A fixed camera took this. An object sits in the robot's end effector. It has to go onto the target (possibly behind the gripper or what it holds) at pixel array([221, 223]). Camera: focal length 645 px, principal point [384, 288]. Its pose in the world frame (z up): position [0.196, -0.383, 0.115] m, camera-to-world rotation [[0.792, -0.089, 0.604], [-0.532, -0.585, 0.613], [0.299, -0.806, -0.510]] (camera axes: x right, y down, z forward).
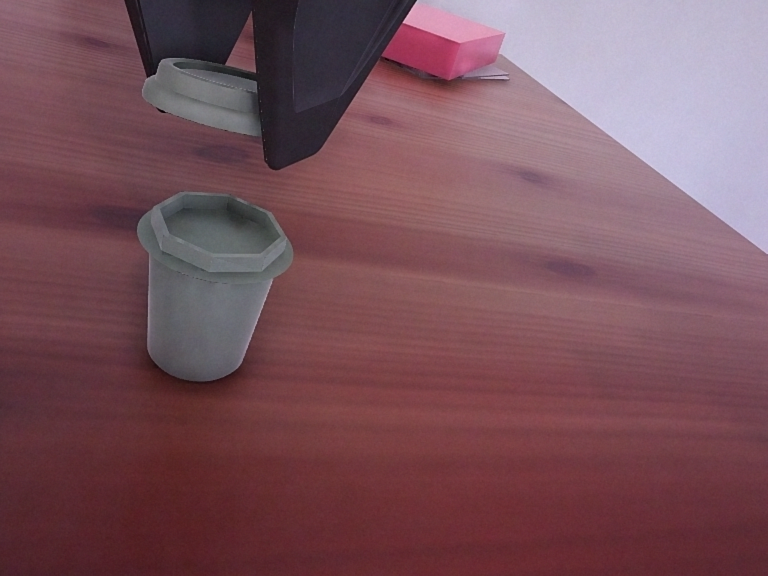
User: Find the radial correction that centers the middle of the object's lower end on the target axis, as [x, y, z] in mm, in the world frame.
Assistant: [2.0, 0.0, 0.0]

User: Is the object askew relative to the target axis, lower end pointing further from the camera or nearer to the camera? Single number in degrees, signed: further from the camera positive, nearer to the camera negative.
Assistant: -9

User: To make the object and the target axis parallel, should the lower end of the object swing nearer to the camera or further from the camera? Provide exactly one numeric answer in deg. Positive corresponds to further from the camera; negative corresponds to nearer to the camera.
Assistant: +9

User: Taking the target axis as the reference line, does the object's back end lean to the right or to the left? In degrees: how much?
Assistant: 1 degree left

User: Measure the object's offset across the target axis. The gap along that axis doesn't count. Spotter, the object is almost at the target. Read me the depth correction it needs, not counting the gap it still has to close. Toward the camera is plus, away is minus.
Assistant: -0.9 mm

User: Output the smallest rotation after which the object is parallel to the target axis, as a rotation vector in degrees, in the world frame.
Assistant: [9, -3, 0]

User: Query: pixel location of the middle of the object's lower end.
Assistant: [234, 113]

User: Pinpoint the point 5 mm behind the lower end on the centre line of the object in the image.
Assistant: [238, 89]

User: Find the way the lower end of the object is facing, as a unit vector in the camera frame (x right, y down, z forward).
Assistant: [-0.25, 0.89, 0.38]

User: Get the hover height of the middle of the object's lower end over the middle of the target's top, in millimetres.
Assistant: 26.4

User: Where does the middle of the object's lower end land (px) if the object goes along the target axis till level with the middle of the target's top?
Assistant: [213, 223]

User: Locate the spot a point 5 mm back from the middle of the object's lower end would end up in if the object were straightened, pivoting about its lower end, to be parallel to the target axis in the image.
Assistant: [238, 90]

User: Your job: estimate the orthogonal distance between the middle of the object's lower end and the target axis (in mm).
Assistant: 2.0
